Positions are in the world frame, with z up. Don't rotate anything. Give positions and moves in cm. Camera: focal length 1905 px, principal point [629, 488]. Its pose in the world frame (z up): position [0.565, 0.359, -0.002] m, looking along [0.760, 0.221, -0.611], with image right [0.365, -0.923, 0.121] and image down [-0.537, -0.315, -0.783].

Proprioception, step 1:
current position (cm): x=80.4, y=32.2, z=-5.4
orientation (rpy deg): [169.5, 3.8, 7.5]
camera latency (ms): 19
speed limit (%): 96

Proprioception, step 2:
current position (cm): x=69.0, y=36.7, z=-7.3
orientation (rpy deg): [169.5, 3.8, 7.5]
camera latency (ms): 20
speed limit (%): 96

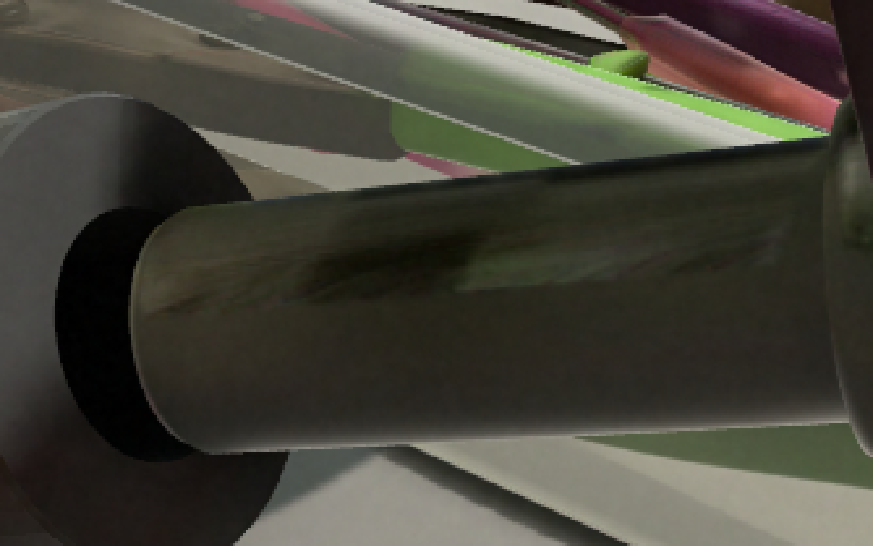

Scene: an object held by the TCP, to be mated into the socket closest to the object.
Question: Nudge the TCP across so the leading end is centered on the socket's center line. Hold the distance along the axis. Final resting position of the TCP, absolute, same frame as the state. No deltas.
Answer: x=69.0, y=36.7, z=-7.3
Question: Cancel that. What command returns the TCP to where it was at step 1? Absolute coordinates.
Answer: x=80.4, y=32.2, z=-5.4
